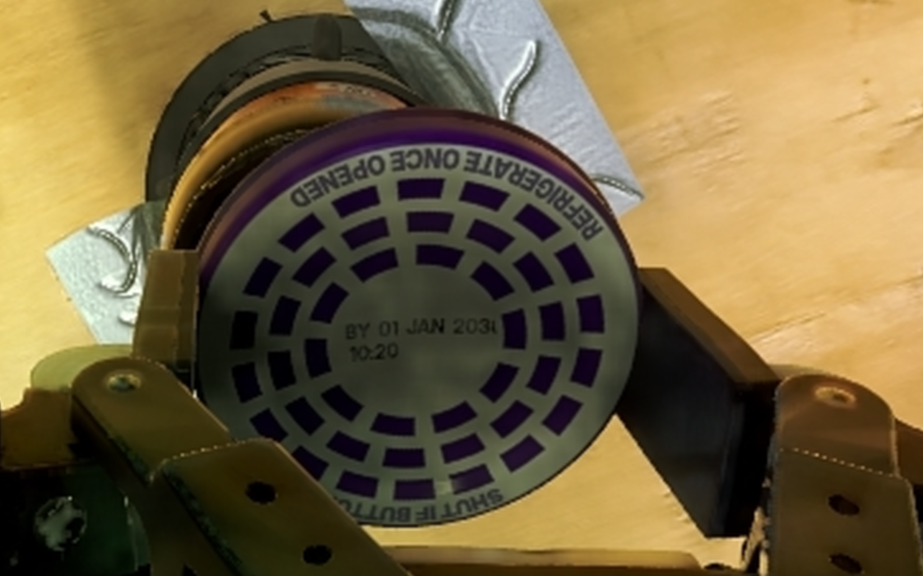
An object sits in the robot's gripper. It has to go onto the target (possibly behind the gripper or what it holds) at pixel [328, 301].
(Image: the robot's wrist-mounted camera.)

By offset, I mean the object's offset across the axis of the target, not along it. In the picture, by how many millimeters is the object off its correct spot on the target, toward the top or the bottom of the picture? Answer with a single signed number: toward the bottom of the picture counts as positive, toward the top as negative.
-6.7 mm

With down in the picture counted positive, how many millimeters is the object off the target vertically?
-6.7 mm

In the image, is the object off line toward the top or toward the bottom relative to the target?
Toward the top

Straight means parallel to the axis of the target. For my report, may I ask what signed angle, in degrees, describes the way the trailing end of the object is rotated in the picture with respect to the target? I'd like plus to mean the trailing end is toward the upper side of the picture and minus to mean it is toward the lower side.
-16°

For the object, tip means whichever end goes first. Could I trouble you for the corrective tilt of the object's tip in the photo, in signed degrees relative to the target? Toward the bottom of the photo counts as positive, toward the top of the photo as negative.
+16°

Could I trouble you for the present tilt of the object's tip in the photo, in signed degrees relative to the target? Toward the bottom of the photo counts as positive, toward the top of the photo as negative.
-16°

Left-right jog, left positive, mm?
11.1 mm

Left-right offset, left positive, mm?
-11.1 mm

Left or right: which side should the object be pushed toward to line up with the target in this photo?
left

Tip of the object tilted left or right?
Left

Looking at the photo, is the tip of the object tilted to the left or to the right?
To the left.

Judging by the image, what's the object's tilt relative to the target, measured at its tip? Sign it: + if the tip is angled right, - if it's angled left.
-4°
